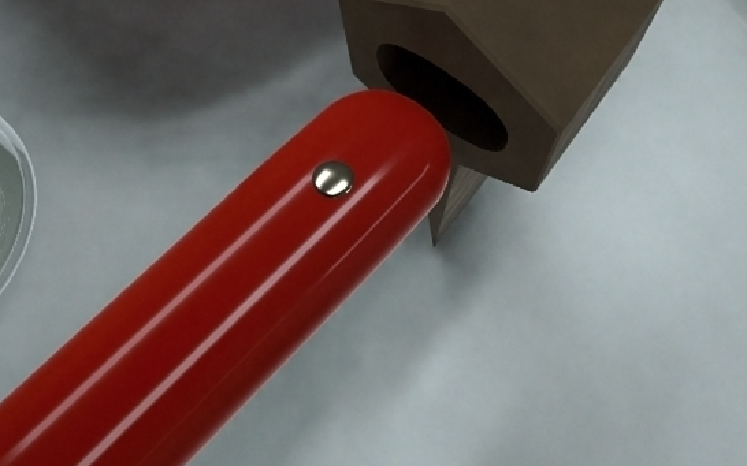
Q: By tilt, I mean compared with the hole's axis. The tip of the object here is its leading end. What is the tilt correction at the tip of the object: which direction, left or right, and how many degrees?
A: Left, 5°
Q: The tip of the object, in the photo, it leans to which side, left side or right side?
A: right
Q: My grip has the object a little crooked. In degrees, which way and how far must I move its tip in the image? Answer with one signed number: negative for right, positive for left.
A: 5°
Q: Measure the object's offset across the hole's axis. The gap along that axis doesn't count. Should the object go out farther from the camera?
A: Yes
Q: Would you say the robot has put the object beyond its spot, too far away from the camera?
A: No
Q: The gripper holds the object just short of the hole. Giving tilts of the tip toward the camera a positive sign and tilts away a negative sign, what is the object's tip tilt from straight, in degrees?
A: -9°
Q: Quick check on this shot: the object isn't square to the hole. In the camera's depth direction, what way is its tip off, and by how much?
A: Away from the camera, 9°
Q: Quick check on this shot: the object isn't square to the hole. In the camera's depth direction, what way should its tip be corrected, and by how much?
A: Toward the camera, 9°
